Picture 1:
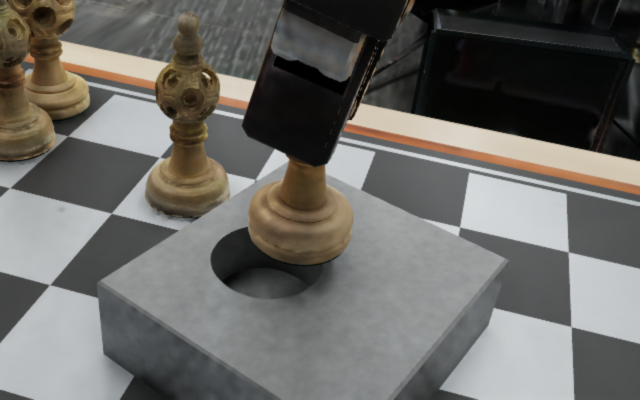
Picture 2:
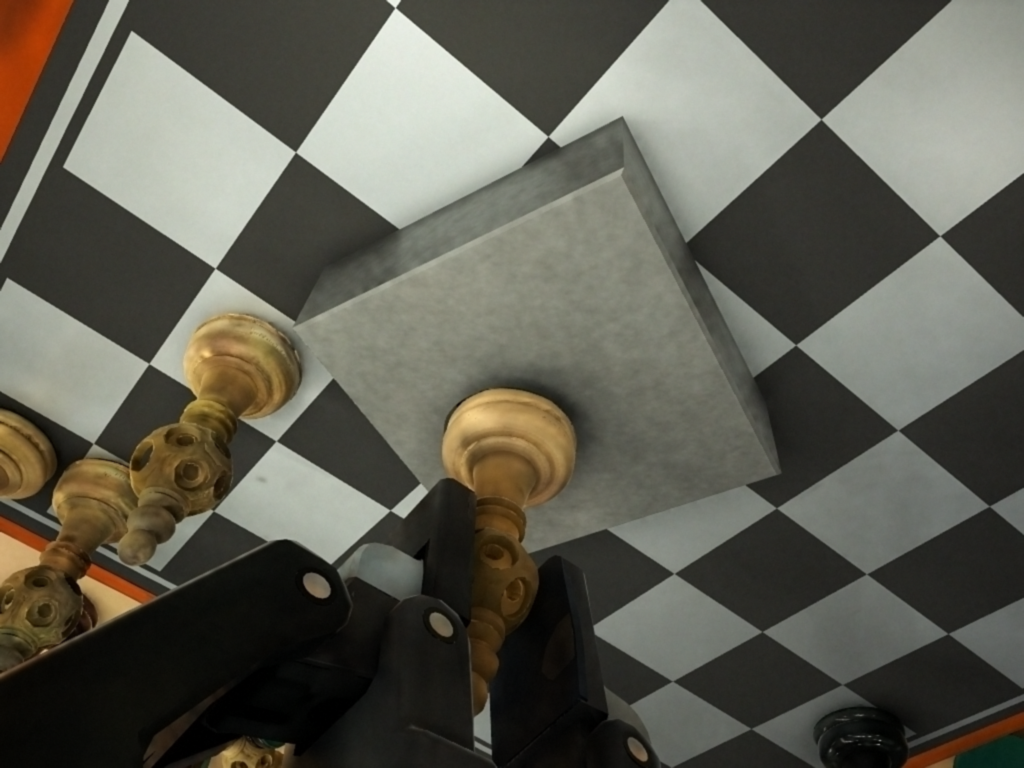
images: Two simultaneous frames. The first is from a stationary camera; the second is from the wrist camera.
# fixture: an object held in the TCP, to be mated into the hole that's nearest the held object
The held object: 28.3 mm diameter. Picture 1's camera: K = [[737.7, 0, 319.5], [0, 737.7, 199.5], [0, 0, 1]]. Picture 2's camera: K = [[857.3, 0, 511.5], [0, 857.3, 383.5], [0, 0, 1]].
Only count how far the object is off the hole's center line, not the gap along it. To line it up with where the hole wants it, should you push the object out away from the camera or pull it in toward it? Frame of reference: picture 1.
Pull in
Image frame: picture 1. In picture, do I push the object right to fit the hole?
No
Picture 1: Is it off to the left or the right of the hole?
right
